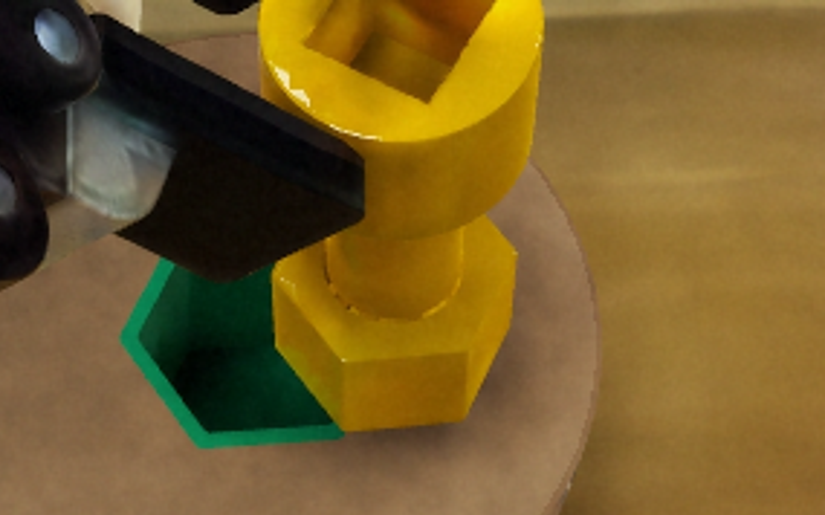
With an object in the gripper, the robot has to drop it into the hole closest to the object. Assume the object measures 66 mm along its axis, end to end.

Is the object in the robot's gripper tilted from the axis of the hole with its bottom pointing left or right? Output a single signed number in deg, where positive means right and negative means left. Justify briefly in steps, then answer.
Bottom at [392, 336]
50 mm back along its center line: [395, 110]
If it were straight, that would be at [427, 146]
The difference has a component of 35.5 px left
At about 9.57 px/mm, that's 35.5 / 9.57 = 3.7 mm
Its top leans asin(3.7 / 50) = 4° that way, so its bottom points right
Final answer: 4

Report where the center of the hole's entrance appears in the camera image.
[259, 329]

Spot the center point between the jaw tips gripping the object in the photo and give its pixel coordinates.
[299, 87]

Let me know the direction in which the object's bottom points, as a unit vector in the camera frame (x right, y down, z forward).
[0.09, 0.44, 0.89]

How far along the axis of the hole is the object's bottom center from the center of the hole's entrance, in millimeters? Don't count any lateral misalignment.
2.0 mm

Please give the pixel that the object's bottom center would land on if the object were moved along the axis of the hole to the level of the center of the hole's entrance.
[390, 343]

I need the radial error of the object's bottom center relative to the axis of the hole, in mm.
16.1 mm
